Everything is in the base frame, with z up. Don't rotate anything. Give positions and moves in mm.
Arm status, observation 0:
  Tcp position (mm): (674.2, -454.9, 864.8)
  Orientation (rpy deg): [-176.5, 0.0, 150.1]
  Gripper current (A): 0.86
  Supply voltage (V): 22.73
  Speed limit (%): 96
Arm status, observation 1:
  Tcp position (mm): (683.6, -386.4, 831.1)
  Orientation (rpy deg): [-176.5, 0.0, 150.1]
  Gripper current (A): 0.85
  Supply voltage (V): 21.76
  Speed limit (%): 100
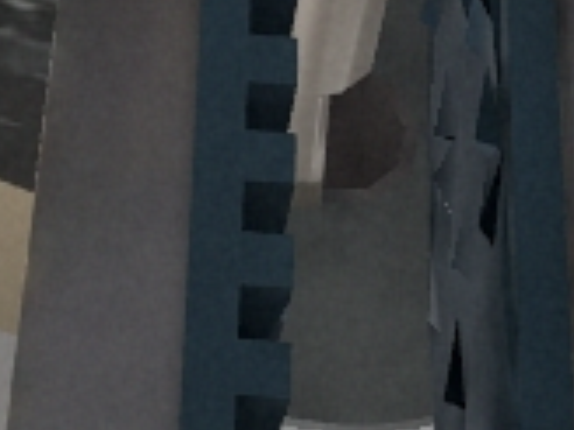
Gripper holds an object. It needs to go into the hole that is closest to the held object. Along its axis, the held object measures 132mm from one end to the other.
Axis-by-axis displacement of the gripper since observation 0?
(9.4, 68.5, -33.7)

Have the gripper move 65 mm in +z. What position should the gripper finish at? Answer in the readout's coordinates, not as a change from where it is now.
(683.6, -386.4, 896.1)
